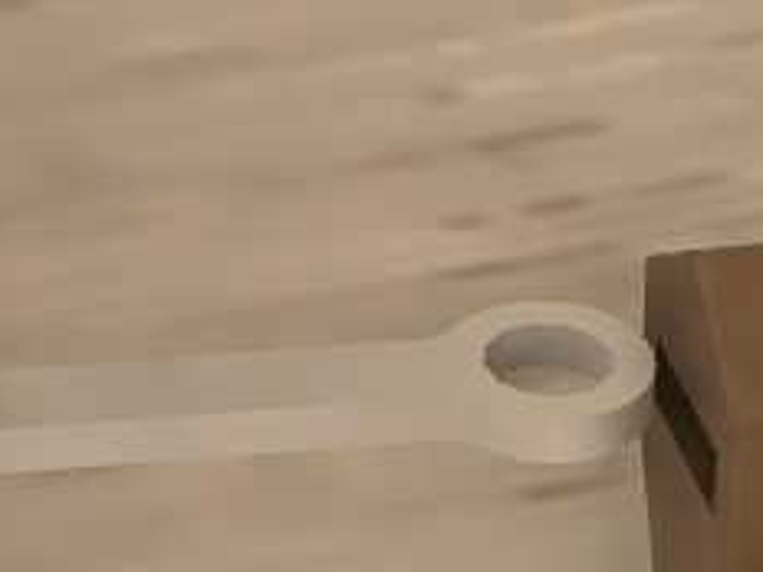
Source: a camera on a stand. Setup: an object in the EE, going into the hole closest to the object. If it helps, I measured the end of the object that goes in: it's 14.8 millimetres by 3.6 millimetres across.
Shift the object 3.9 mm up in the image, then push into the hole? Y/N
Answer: No. That move goes the wrong way. Twist the object 4 deg counterclockwise, as seen from its back end. Shift the object 3.9 mm down in the image. Then slide it straight in.
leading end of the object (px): (651, 373)
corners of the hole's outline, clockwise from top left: (657, 336), (716, 453), (713, 517), (654, 399)
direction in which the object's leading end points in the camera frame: [0.98, -0.07, 0.21]
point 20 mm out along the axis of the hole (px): (403, 454)
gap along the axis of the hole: 2.1 mm
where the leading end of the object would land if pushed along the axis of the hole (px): (681, 370)
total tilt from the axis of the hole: 1 deg
